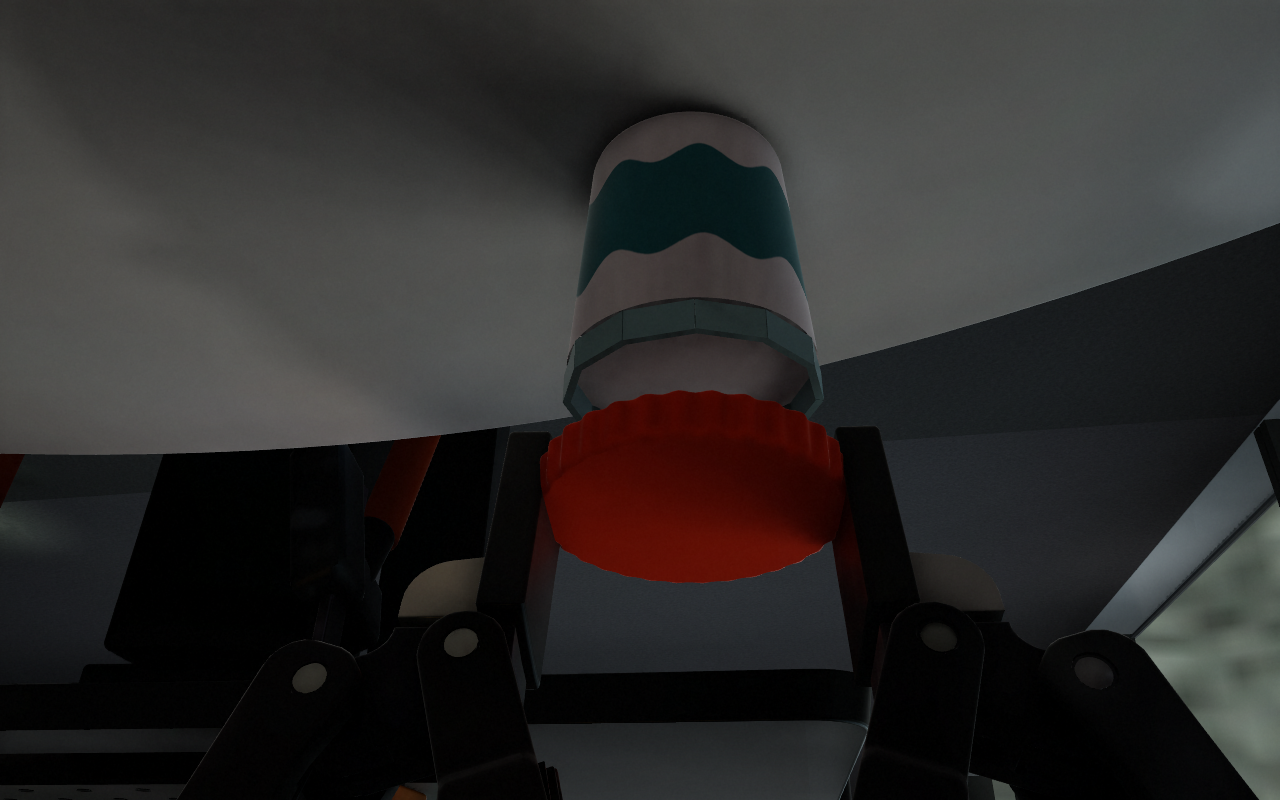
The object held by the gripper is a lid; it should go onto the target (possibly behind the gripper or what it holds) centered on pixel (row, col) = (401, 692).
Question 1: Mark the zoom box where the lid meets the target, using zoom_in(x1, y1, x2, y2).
zoom_in(390, 170, 880, 660)
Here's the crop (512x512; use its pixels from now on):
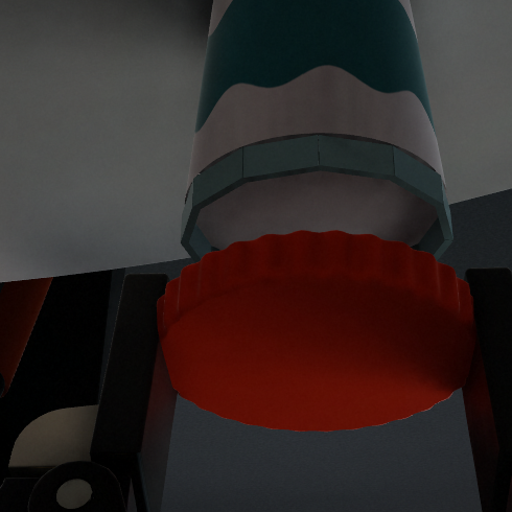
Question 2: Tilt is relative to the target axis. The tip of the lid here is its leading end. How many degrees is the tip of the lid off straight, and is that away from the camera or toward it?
6°, away from the camera
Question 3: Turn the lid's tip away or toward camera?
toward
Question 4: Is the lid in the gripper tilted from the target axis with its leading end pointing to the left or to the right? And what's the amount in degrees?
0°
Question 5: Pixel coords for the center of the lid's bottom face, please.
[315, 321]
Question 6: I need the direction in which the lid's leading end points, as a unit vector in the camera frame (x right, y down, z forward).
[0.02, -0.81, 0.58]
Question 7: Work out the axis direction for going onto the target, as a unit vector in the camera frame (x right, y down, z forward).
[0.01, -0.87, 0.50]
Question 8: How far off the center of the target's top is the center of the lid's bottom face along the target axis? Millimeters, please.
15 mm
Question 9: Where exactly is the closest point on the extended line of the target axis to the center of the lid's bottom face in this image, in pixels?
[318, 320]
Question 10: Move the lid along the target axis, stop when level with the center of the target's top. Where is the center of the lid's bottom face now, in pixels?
[313, 242]
